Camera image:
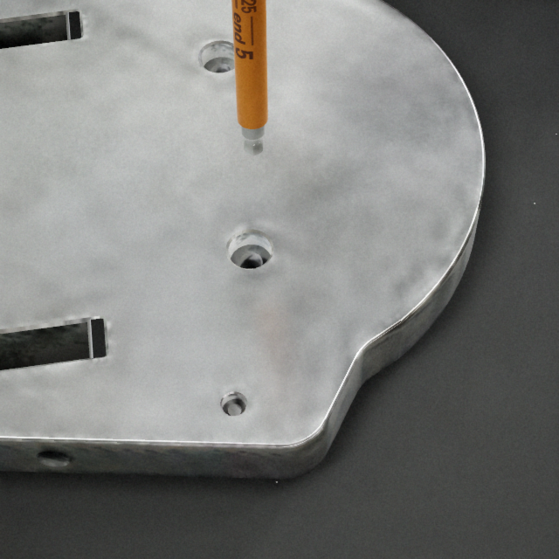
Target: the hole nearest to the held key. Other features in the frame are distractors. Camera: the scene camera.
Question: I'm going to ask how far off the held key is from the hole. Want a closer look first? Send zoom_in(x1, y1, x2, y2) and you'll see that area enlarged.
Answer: zoom_in(90, 50, 360, 320)
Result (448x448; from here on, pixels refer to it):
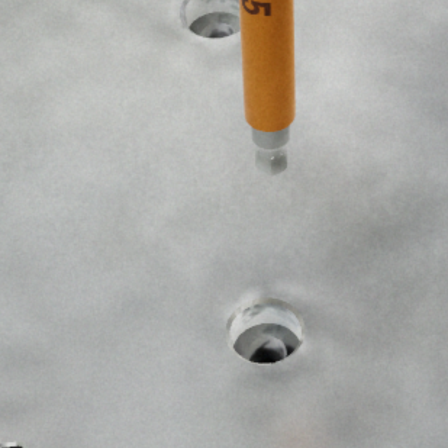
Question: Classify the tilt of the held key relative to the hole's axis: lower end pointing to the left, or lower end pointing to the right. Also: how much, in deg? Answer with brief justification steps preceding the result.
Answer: Lower end at (271, 166)
30 mm back along its center line: (267, 21)
If it were straight, that would be at (261, 34)
The difference has a component of 7.0 px to the right
At about 7.09 px/mm, that's 7.0 / 7.09 = 1.0 mm
Its top leans asin(1.0 / 30) = 2° that way, so its lower end points to the left
Answer: Left, 2°
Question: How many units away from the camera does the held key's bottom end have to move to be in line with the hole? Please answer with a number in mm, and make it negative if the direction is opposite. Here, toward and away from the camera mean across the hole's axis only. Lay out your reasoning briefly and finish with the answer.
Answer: Lower end at (271, 166), hole at (265, 331)
Gap along the axis ≈ 31.0 mm
Pushed straight in, it lands at (280, 282)
Its miss has a component of 47.4 px further from the camera
Scale that way ≈ 5.02 px/mm
Offset = 47.4 / 5.02 = 9.4 mm
Answer: -9.4
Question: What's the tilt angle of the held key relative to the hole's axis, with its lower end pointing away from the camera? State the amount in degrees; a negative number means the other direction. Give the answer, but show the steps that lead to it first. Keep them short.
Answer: If it were straight, the held key would be seen about 38° from end-on
It's seen about 43° from end-on
Its top leans 43 - 38 = 5° further from the camera, so its lower end points nearer to the camera
Answer: -5
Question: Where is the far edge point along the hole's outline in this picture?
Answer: (262, 300)
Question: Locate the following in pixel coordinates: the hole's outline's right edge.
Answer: (301, 328)
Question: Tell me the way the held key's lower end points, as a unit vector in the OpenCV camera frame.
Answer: [0.00, 0.60, 0.80]
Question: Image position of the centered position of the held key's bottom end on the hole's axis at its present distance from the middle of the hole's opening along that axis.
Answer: (254, 217)
